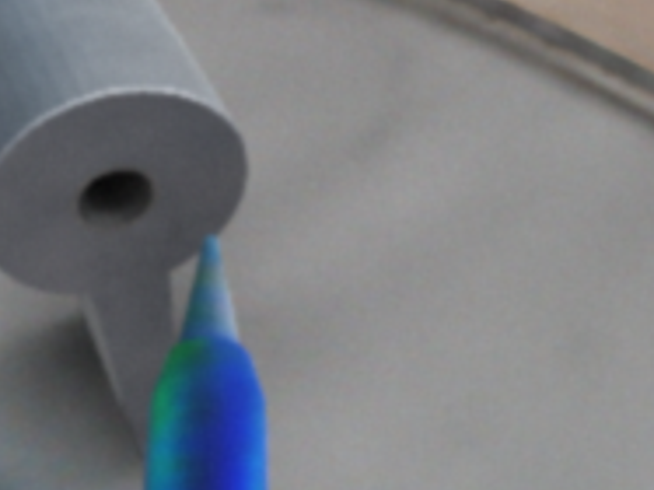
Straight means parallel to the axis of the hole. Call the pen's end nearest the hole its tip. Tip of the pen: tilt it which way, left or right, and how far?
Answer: 18° to the left
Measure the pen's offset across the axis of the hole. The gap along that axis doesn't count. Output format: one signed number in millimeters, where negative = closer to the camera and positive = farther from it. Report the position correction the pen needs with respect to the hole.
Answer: -4
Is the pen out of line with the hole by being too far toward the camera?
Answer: No
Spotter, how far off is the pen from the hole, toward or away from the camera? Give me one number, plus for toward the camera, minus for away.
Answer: -4 mm
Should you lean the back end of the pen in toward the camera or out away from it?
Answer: away
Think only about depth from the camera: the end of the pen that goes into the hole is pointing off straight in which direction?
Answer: Away from the camera
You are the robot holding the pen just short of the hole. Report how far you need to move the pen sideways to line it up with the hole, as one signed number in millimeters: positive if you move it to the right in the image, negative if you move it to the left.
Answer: -7 mm
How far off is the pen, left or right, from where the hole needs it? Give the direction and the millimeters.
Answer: 7 mm right
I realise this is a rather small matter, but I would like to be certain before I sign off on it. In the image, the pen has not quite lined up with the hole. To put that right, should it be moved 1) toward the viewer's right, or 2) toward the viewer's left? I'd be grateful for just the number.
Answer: 2
